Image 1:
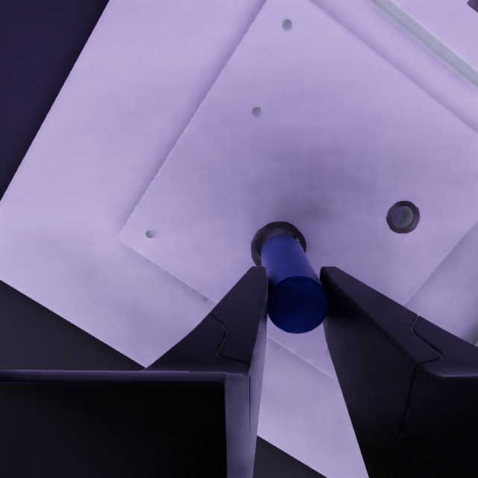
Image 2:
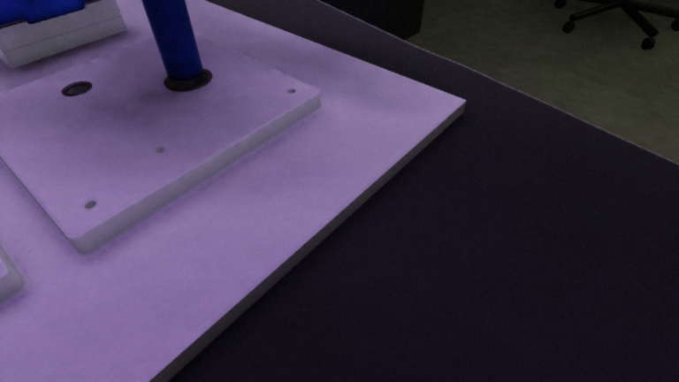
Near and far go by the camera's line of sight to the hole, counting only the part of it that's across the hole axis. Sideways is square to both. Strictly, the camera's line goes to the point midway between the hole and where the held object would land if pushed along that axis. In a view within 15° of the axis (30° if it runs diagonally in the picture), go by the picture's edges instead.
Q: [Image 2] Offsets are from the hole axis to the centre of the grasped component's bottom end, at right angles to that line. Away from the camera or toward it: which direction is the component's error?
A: Away from the camera.
